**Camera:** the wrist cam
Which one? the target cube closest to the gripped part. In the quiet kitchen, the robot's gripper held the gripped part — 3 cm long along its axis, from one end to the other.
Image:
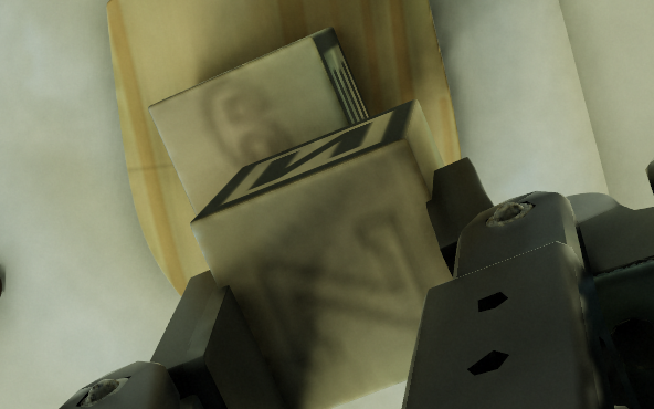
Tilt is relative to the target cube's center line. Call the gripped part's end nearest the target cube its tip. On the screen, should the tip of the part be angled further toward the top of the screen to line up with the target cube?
No

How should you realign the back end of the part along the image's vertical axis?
Tilt it up

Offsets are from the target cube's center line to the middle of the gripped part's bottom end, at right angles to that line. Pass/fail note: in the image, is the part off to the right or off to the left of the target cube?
Off to the right

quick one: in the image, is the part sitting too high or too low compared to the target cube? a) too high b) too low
b

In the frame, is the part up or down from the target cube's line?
It's down from the line in the frame.

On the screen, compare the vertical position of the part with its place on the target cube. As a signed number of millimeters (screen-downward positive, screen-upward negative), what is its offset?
+9.0 mm
